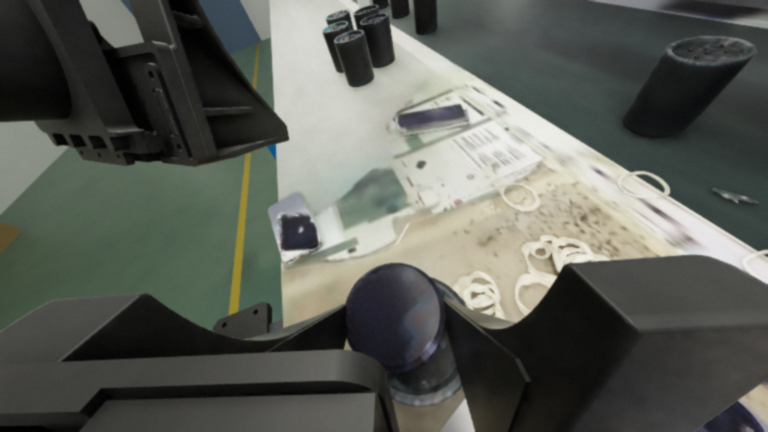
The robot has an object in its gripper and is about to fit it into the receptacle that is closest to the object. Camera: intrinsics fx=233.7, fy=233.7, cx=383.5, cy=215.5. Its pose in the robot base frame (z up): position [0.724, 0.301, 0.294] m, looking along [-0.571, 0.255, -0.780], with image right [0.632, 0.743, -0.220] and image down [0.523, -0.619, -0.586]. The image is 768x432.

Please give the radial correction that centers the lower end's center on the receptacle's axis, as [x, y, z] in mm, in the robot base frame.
[11.3, 2.3, 0.0]

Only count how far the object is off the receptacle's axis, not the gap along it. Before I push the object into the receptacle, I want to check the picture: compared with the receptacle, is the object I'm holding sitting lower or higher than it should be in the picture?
higher

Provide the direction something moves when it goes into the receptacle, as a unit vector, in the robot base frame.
[0.00, 0.00, -1.00]

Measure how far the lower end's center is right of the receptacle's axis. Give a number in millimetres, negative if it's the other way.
-9.1

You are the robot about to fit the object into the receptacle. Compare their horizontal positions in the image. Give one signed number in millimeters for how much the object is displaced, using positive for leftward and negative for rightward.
+9.1 mm

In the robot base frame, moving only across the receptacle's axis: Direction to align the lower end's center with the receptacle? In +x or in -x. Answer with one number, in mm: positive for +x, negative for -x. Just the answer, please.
11.3

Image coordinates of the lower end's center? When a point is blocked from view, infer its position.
[395, 315]

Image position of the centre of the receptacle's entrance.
[413, 330]

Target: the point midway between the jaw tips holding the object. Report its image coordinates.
[392, 306]

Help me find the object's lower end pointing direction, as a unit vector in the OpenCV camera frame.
[0.23, 0.57, 0.79]

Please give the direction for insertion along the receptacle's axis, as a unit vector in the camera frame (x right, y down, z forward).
[0.22, 0.59, 0.78]

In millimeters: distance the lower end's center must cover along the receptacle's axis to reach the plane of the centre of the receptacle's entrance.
Unclear when looking along the axis: about 3 to 20 mm. A look from the side would settle it.

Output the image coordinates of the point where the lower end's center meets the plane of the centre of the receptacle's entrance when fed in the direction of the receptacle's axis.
[398, 318]

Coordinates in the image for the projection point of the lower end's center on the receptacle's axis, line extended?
[411, 327]
